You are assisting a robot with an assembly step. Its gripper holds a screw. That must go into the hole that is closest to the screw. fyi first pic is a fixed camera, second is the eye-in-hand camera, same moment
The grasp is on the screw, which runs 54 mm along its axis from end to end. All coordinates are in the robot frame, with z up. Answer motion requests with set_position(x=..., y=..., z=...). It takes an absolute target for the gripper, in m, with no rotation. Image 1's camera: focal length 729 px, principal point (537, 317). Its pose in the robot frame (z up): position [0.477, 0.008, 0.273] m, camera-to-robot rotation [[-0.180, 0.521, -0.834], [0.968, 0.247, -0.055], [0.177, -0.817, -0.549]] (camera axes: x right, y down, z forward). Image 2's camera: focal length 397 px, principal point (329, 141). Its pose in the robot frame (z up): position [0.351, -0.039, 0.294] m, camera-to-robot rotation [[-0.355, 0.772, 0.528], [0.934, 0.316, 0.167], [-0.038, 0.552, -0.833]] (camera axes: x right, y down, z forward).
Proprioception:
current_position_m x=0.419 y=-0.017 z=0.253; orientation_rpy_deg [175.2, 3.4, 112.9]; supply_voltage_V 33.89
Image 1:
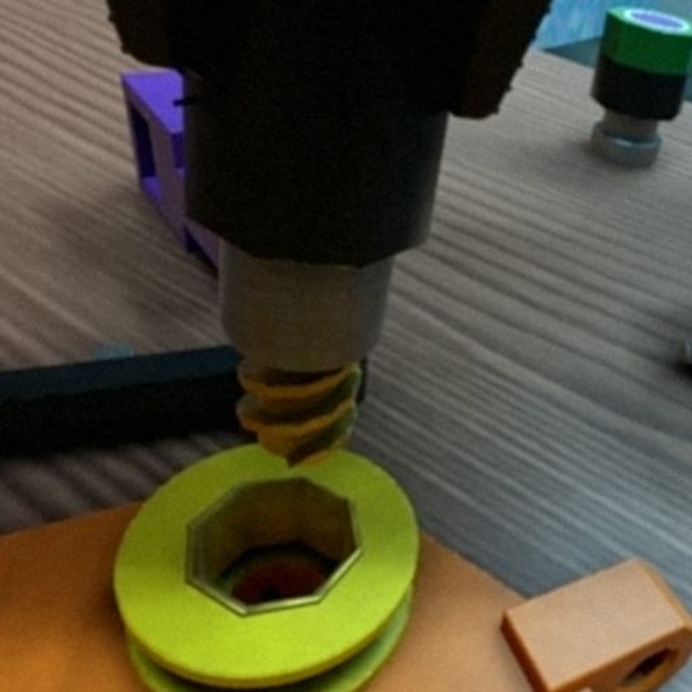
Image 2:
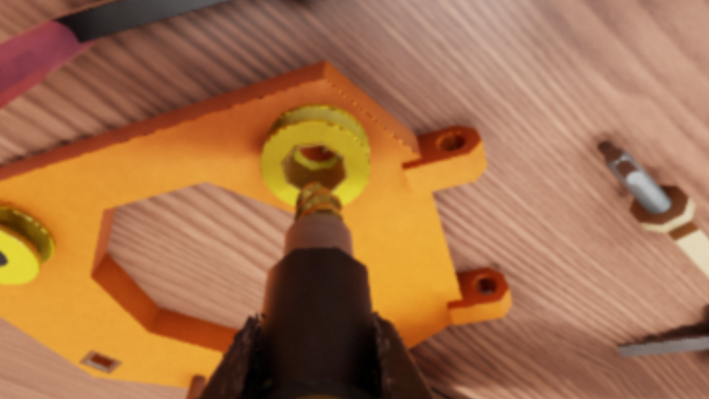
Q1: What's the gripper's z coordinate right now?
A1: 0.253
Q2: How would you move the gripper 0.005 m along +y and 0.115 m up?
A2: set_position(x=0.419, y=-0.012, z=0.368)
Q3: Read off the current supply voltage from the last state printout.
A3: 33.89 V
